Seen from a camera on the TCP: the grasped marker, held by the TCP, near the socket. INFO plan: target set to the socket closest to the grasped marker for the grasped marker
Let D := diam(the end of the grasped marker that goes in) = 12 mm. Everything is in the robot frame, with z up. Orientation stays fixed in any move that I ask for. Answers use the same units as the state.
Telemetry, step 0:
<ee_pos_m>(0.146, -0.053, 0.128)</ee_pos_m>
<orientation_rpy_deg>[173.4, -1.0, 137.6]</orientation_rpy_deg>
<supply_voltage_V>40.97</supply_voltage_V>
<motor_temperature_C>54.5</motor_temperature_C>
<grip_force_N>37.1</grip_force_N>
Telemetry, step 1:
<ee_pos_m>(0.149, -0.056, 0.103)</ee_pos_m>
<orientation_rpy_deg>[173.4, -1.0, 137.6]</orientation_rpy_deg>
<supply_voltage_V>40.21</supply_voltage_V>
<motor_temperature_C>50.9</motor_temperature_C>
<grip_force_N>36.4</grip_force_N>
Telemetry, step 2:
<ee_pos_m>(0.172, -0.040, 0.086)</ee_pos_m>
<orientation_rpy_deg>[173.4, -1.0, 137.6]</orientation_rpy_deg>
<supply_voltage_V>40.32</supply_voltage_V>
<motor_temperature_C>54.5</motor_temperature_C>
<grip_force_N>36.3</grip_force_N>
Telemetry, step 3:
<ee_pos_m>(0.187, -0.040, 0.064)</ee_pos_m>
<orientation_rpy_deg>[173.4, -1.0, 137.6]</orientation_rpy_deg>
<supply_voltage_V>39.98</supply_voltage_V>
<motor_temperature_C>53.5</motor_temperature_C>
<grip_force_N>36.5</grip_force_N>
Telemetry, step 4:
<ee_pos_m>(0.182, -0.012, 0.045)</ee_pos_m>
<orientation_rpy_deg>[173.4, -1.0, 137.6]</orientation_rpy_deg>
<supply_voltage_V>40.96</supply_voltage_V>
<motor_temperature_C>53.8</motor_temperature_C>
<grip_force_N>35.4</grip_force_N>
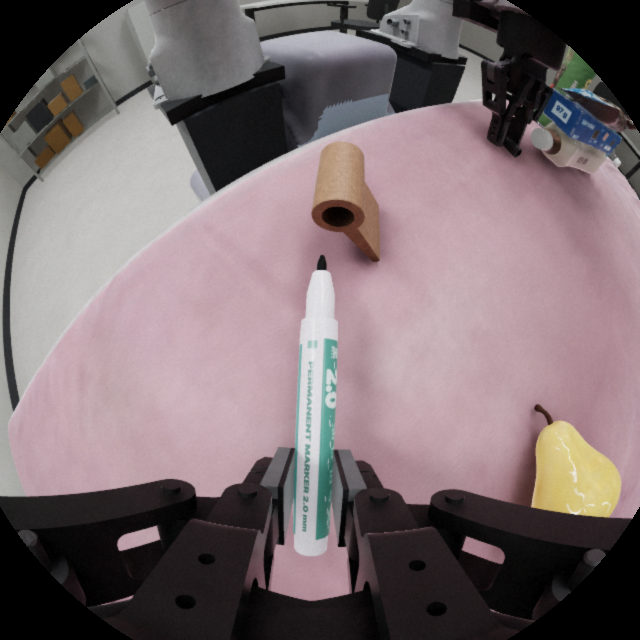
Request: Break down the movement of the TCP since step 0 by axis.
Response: (0.036, 0.041, -0.083)
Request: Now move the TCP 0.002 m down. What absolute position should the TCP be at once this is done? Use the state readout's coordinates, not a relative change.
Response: (0.182, -0.012, 0.043)
